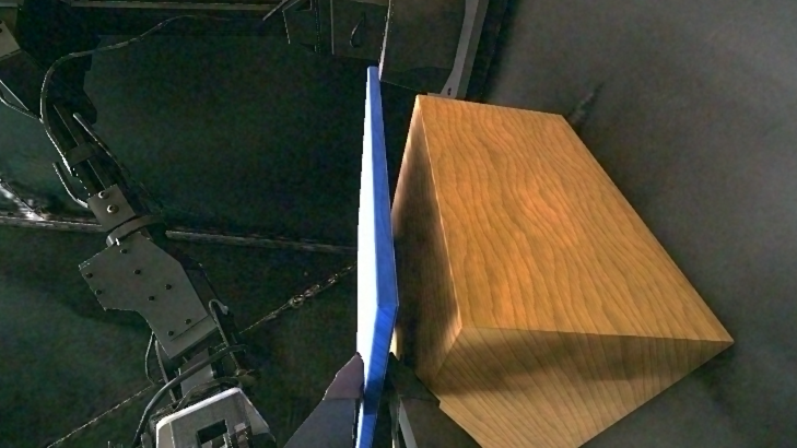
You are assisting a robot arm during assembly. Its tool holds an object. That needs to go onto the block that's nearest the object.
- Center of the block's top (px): [405, 259]
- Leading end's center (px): [373, 245]
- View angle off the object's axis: 86°
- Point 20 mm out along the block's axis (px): [371, 256]
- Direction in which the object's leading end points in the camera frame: [0.99, 0.04, 0.12]
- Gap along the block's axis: 21.0 mm
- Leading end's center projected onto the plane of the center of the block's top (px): [412, 248]

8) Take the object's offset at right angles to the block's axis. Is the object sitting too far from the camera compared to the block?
No

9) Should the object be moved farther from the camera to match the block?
Yes

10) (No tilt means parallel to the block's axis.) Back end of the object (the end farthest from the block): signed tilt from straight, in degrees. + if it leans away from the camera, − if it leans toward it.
2°

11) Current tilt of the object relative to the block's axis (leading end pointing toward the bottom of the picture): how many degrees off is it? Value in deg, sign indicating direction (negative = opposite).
-3

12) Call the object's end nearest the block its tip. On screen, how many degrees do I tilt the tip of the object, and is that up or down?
3°, down

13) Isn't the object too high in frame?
Yes
